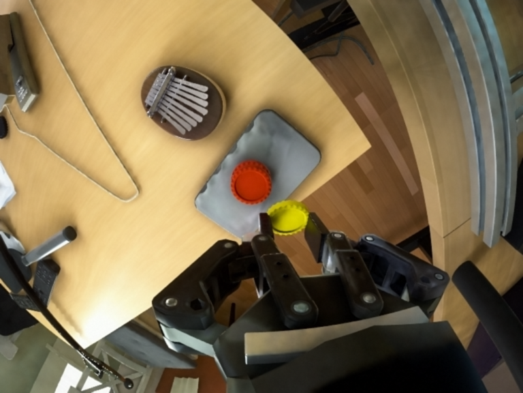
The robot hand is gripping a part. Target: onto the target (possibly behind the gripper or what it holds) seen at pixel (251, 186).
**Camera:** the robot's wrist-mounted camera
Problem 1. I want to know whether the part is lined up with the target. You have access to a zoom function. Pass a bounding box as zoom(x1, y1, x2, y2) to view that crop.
zoom(210, 110, 360, 260)
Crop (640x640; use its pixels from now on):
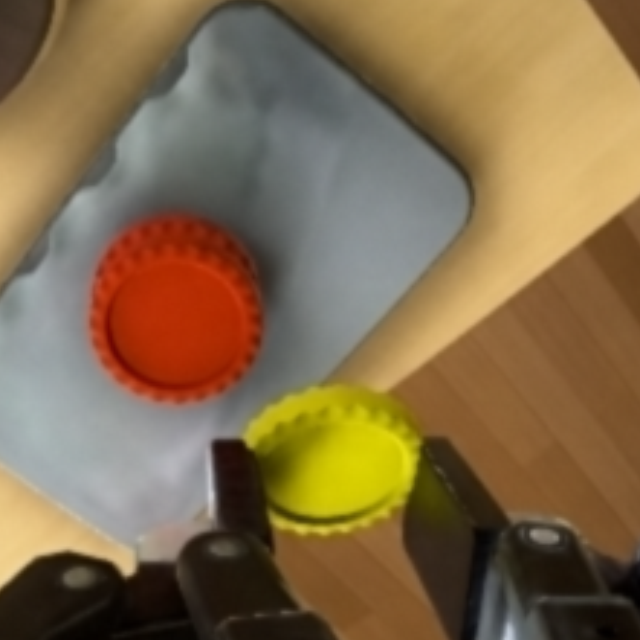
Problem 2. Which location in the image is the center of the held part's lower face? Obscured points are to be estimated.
(329, 450)
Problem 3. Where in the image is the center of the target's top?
(175, 327)
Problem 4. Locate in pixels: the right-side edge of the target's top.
(263, 323)
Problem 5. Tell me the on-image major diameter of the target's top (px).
174 px
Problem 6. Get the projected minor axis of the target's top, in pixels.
158 px
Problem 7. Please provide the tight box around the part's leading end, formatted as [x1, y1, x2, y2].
[236, 382, 420, 510]
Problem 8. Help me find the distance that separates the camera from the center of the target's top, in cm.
18.1 cm
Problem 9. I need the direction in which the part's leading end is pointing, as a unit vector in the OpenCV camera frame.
[-0.06, -0.67, 0.74]
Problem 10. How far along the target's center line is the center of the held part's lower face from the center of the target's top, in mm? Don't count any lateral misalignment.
20 mm
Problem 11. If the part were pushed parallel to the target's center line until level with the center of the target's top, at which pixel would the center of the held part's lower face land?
(319, 396)
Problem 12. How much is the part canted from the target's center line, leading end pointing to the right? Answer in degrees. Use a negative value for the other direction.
-2.6
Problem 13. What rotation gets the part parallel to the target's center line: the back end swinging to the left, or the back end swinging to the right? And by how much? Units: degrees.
Left, 2.6°
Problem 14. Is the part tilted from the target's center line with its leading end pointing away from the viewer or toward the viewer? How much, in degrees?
Toward, 16.2°
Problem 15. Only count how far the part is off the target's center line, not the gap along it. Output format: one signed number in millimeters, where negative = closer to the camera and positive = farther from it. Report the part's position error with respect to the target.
16
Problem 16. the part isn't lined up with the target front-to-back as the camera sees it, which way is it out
back, away from the camera
